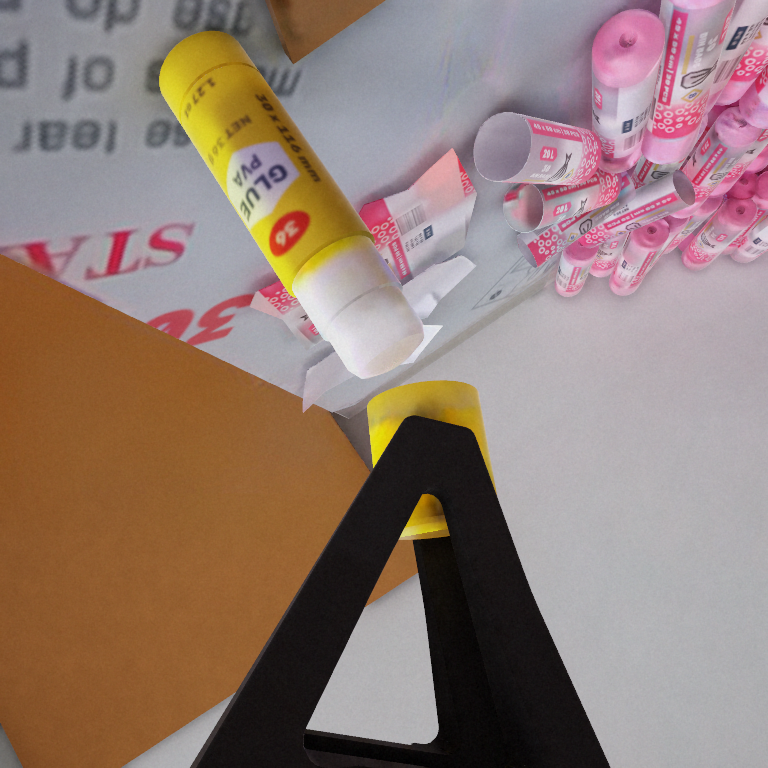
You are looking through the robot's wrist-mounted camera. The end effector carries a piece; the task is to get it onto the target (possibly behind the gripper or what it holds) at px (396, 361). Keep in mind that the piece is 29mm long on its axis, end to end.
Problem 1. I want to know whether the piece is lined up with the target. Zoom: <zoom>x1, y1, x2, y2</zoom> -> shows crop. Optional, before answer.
<zoom>270, 230, 590, 550</zoom>
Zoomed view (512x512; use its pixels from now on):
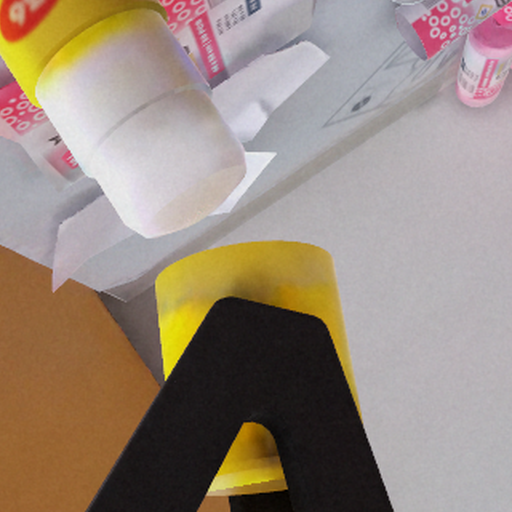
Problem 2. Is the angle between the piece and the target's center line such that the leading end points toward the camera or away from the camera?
away
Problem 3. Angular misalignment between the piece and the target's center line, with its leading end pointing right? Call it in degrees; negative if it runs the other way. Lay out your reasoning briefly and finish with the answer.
Leading end at [244, 275]
20 mm back along its center line: [263, 412]
If it were straight, that would be at [323, 393]
The difference has a component of 59.7 px left
At about 7.27 px/mm, that's 59.7 / 7.27 = 8.2 mm
Its tail end leans asin(8.2 / 20) = 24° that way, so its leading end points right
Answer: 24
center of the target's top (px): [201, 210]
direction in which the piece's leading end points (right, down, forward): [-0.11, -0.92, 0.37]
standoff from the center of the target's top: 11.5 mm
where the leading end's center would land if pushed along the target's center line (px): [200, 210]
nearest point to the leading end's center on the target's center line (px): [245, 275]
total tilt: 27 degrees
